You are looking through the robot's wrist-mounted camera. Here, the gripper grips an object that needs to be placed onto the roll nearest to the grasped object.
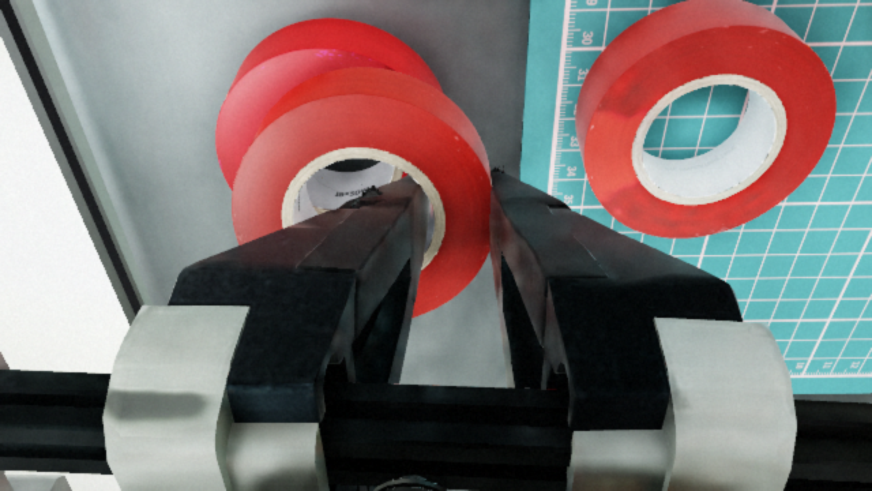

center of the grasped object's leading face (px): x=370, y=184
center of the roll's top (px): x=333, y=160
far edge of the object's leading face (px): x=352, y=281
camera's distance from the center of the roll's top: 18.2 cm
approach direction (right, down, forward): [0.00, -0.64, 0.76]
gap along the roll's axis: 8.3 mm
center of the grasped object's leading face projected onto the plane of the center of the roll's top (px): x=373, y=165
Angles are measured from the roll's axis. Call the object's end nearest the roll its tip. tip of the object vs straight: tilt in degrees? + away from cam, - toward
+8°
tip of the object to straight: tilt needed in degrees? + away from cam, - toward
-8°
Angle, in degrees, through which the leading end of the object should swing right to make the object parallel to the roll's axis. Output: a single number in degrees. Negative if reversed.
-1
